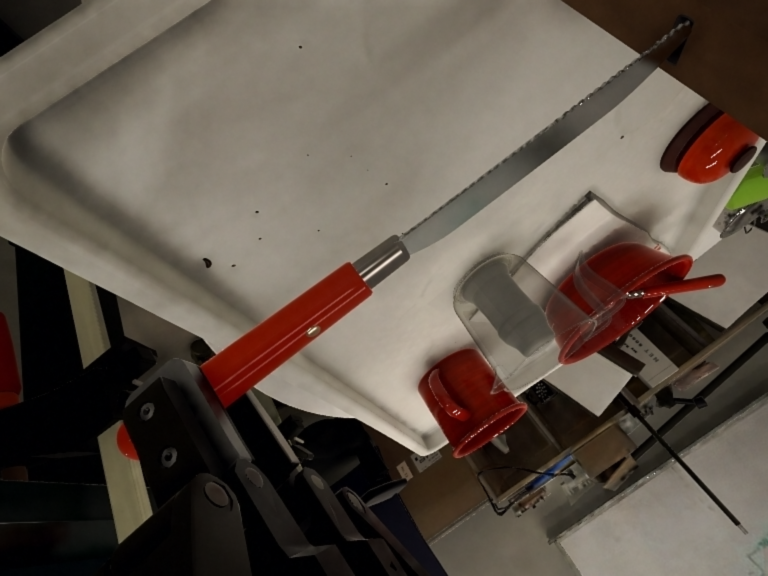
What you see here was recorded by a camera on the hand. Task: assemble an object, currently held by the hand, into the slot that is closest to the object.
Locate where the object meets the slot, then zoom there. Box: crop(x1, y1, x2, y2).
crop(498, 0, 768, 270)
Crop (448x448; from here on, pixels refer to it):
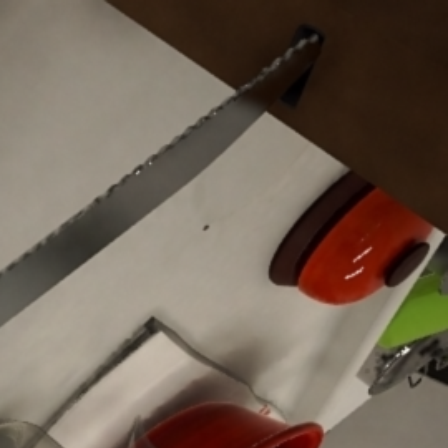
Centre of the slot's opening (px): (296, 67)
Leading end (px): (319, 49)
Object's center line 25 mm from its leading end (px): (210, 131)
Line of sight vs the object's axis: 47.4°
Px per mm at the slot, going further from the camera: 4.1
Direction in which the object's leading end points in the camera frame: [0.80, -0.60, 0.00]
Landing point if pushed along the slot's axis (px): (338, 34)
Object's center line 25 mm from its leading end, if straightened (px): (205, 134)
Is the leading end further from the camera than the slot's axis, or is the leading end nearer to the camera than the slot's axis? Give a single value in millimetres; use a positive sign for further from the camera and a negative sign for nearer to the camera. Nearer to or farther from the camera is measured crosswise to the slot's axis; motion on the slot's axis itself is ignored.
-11.9
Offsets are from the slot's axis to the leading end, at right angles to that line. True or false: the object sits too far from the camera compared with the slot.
False
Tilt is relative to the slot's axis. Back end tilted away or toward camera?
toward
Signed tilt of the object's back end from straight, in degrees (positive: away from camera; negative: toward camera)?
-3.6°
